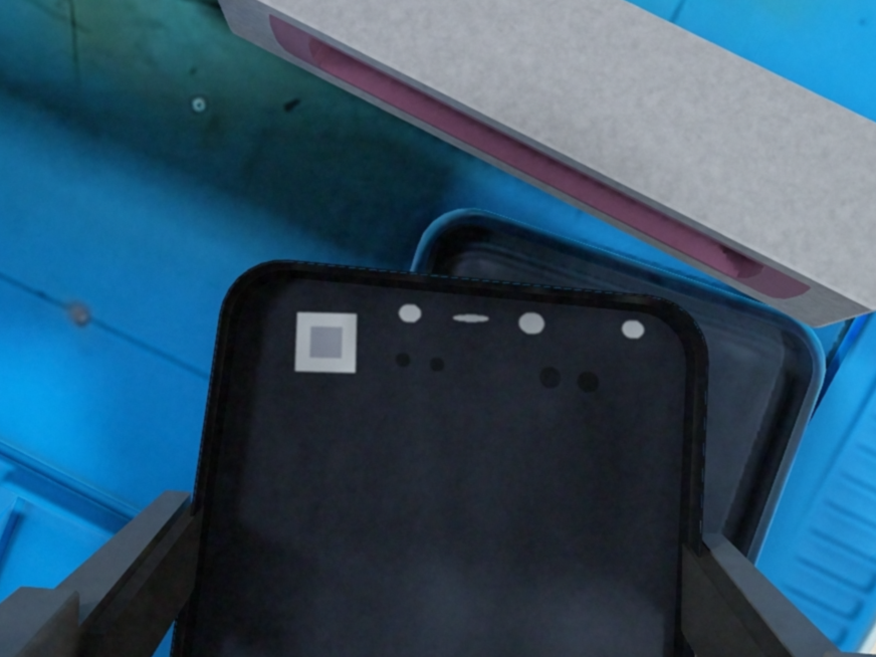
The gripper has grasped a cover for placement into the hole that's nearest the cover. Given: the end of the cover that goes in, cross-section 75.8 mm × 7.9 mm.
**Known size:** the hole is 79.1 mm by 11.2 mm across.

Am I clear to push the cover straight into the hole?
Not yet. Tilt the cover's back end 22° left, pivoting on its leading end. Move the cover 3.7 mm towards the camera. Then guide it straight in.

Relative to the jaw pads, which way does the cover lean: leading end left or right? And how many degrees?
right, 1°
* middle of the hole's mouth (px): [528, 160]
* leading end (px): [468, 278]
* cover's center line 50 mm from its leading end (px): [437, 609]
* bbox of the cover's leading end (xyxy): [257, 253, 683, 303]
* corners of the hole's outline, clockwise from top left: [306, 34], [769, 268], [743, 282], [313, 64]
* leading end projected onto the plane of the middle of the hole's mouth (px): [526, 168]
